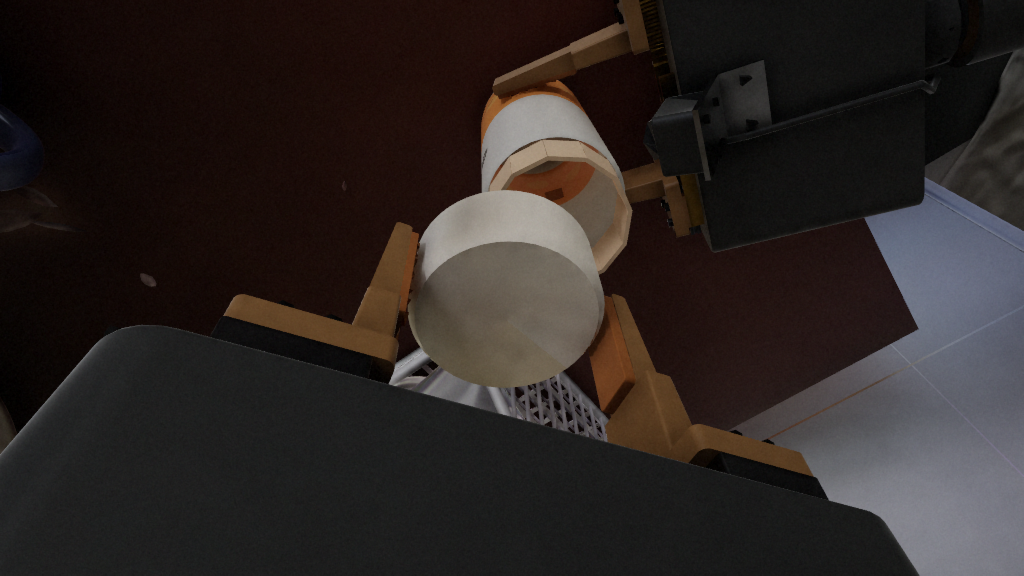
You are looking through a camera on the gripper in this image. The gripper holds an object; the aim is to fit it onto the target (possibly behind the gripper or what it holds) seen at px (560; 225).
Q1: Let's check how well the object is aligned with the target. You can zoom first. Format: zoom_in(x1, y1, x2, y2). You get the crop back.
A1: zoom_in(230, 0, 700, 470)
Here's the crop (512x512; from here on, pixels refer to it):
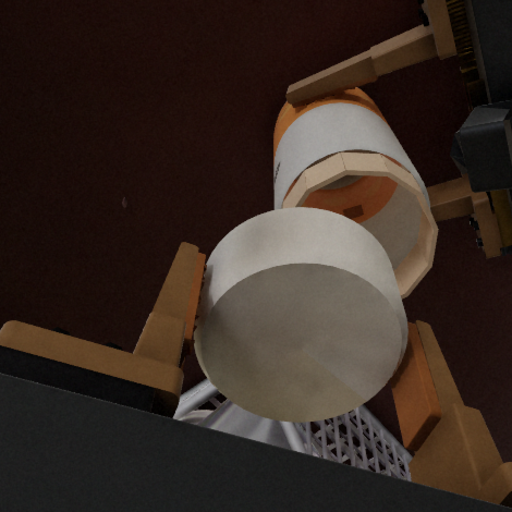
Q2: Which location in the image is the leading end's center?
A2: (298, 295)
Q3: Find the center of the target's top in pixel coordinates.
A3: (359, 245)
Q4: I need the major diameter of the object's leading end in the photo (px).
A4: 194 px
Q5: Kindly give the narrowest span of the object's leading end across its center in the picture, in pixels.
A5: 162 px
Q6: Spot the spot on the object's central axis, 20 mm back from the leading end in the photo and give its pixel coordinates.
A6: (301, 341)
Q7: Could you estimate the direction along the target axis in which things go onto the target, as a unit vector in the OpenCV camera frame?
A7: [-0.04, -0.50, 0.86]
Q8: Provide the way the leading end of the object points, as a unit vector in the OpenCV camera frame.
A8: [-0.04, -0.57, 0.82]
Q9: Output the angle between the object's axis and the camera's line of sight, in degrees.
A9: 34°
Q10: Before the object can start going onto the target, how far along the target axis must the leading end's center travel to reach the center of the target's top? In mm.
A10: 28.3 mm
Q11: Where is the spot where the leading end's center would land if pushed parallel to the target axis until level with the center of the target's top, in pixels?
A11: (295, 250)
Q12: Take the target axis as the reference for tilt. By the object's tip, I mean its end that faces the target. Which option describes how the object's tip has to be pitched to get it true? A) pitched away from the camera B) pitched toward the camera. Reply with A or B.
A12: A
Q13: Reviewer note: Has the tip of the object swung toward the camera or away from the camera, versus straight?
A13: The tip has swung 5° toward the camera.
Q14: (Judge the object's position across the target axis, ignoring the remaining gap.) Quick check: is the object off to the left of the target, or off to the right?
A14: It's off to the left.
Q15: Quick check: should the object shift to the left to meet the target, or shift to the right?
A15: It should shift to the right.
